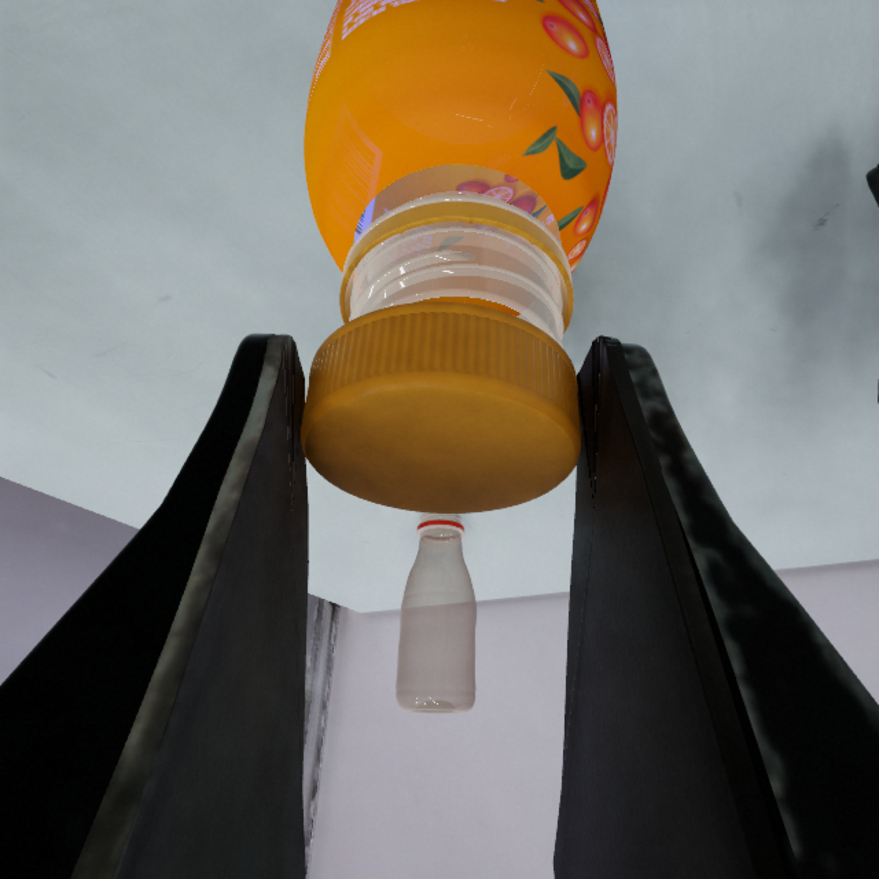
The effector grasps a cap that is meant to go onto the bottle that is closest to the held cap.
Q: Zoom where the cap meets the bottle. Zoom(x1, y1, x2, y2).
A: zoom(260, 160, 670, 570)
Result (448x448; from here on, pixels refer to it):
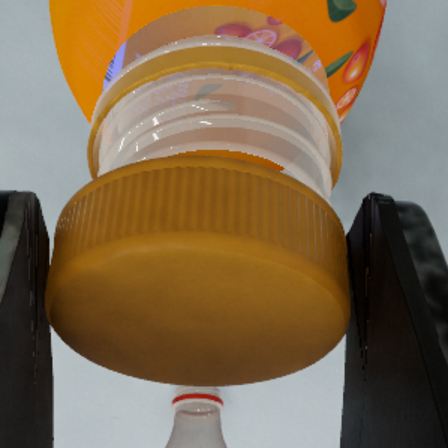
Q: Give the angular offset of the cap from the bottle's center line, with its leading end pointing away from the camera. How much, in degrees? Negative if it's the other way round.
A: -1
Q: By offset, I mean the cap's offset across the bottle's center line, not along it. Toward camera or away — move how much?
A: 2.2 mm away from the camera.
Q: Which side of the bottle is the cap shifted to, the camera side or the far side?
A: The camera side, 2.2 mm.
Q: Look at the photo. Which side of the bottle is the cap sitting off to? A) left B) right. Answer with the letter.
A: A
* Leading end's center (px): (199, 257)
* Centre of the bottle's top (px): (213, 226)
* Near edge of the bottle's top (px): (215, 141)
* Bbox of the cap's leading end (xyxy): [55, 154, 345, 324]
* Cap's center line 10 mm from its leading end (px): (196, 320)
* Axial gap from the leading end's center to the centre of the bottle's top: 7.1 mm
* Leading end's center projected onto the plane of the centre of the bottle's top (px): (200, 217)
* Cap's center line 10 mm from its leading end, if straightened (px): (198, 319)
